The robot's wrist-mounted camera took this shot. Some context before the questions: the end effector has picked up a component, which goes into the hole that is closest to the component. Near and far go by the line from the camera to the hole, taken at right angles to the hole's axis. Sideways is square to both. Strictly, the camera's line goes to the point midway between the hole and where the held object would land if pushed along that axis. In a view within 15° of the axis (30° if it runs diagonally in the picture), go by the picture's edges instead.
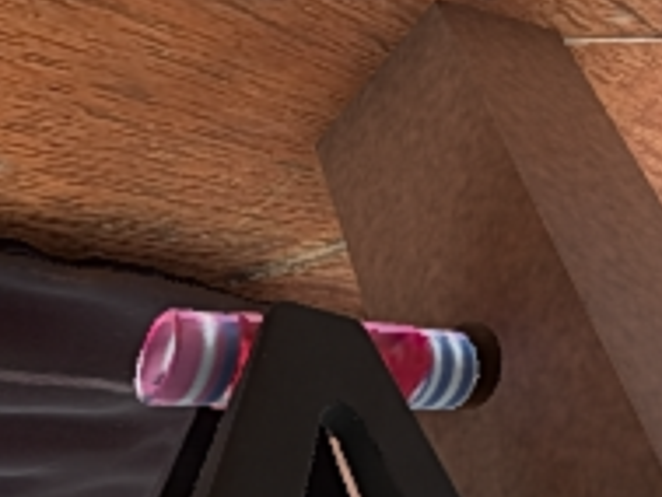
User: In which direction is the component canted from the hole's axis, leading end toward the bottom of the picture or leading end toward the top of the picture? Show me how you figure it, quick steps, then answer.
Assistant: Leading end at [453, 369]
50 mm back along its center line: [154, 355]
If it were straight, that would be at [158, 380]
The difference has a component of 24.9 px toward the top of the picture
At about 8.68 px/mm, that's 24.9 / 8.68 = 2.9 mm
Its tail end leans asin(2.9 / 50) = 3° that way, so its leading end points toward the bottom of the picture
=> down
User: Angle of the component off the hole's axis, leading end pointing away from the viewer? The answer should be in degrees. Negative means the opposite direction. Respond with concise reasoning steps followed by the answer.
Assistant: If it were straight, the component would be seen about 48° from end-on
It's seen about 49° from end-on
Its tail end leans 49 - 48 = 1° away from the viewer, so its leading end points toward the viewer
=> -1
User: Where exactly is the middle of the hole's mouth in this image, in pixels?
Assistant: [469, 364]
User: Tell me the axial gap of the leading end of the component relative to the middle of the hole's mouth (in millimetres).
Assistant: 3.3 mm
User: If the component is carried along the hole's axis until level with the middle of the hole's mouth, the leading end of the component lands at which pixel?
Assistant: [468, 368]
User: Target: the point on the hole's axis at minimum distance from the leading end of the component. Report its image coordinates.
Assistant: [453, 365]
